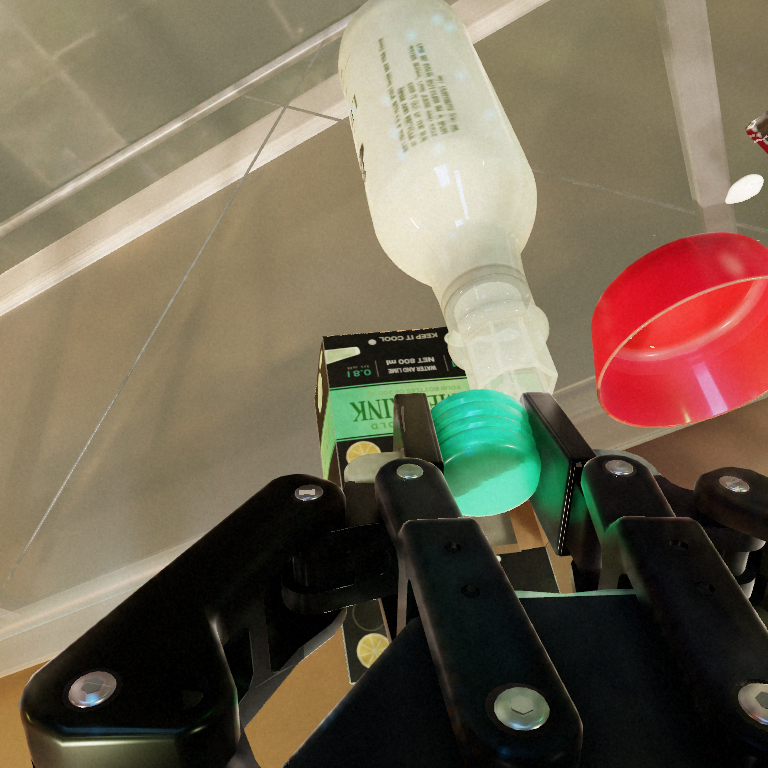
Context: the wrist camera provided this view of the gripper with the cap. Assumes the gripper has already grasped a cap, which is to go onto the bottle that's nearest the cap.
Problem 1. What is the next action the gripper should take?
Tilt the cap's rear end 3° to the right and 11° further from the camera, pivoting on its leading end. Move the cap 11.7 mm to the right and 3.3 mm nearer to the camera. Then slide it straight on.
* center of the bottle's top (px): [515, 390]
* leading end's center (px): [474, 426]
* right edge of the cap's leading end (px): [528, 413]
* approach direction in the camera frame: [-0.15, -0.78, 0.61]
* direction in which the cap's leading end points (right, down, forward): [-0.04, -0.67, 0.75]
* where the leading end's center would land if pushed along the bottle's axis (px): [470, 412]
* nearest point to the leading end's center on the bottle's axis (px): [520, 405]
